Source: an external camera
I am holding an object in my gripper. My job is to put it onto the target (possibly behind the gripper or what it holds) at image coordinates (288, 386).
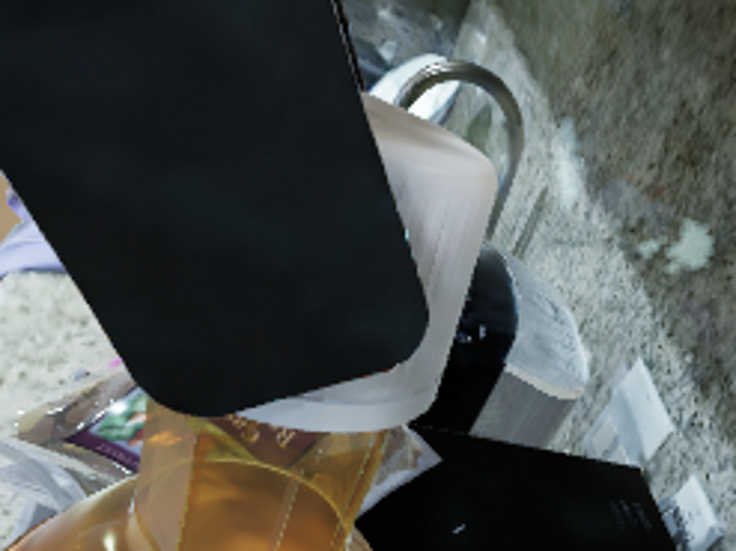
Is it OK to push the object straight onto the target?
Not yet. Tilt the object's back end 5.0 deg right and 8.1 deg to the near side, pivoting on its leading end. Then slide it straight on.
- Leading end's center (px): (296, 351)
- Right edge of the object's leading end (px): (438, 385)
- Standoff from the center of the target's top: 4 mm
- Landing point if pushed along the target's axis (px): (287, 382)
